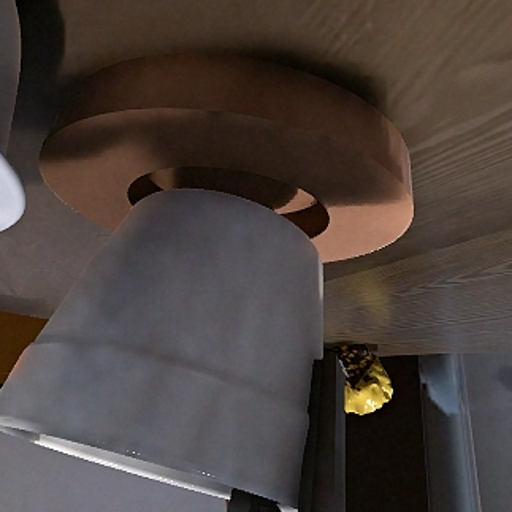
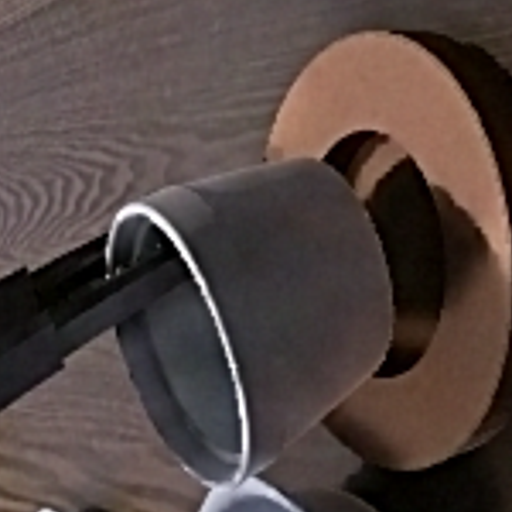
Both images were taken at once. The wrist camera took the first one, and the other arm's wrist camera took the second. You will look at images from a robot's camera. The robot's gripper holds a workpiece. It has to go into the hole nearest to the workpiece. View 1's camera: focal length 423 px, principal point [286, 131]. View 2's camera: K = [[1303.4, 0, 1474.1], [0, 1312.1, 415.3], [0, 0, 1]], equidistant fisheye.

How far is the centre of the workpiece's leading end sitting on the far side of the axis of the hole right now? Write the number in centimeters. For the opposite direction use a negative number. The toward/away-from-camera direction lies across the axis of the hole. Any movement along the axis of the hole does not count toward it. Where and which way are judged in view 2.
0.44
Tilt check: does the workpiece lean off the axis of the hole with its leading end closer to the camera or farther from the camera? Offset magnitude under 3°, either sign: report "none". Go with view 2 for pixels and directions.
closer
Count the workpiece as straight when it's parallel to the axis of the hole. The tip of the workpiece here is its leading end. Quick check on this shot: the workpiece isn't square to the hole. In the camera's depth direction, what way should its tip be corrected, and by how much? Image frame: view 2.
Away from the camera, 7°
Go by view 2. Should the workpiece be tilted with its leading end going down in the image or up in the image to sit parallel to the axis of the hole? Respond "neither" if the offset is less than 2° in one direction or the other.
down
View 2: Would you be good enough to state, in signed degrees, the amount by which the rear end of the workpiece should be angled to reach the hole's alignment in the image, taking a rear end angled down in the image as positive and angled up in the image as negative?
-11°
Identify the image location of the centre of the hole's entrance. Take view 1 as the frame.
[229, 214]
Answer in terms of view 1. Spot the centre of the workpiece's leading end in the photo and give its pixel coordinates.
[226, 244]
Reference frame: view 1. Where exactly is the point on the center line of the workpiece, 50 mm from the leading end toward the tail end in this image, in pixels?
[174, 402]
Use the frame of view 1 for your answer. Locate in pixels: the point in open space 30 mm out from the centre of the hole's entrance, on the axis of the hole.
[215, 295]
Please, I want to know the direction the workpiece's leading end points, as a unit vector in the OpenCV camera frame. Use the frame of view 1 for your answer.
[0.20, -0.71, 0.68]
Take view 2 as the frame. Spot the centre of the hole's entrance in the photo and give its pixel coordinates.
[369, 255]
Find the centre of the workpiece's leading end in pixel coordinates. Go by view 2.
[332, 266]
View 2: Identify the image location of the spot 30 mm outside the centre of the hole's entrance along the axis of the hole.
[300, 271]
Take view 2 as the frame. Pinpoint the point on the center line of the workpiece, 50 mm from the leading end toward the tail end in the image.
[210, 330]
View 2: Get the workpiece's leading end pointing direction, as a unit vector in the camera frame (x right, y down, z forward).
[0.14, -0.43, 0.89]
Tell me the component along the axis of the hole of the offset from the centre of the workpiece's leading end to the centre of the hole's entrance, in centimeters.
1.33 cm
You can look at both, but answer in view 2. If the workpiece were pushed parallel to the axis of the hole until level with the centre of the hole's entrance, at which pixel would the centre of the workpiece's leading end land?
[361, 259]
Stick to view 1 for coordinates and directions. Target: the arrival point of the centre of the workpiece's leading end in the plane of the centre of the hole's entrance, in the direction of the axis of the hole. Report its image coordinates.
[232, 210]
